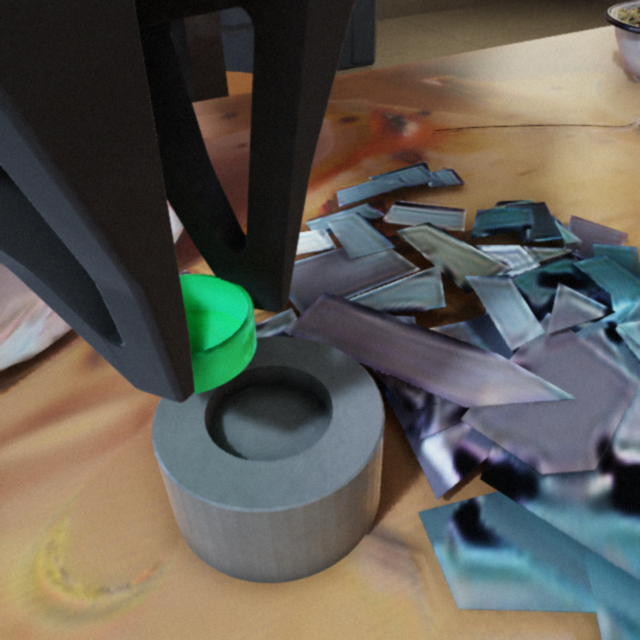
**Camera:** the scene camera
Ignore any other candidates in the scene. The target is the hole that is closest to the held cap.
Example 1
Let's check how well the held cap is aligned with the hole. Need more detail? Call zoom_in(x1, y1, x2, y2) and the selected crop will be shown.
zoom_in(70, 180, 450, 560)
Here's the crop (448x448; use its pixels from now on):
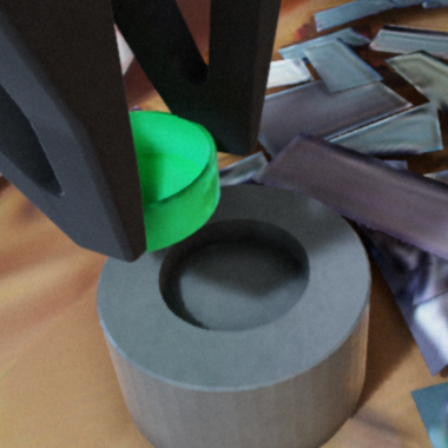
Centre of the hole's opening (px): (234, 270)
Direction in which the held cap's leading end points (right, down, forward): [0.03, 0.78, 0.62]
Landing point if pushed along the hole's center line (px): (158, 274)
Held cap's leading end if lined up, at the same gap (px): (226, 197)
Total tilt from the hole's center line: 0°
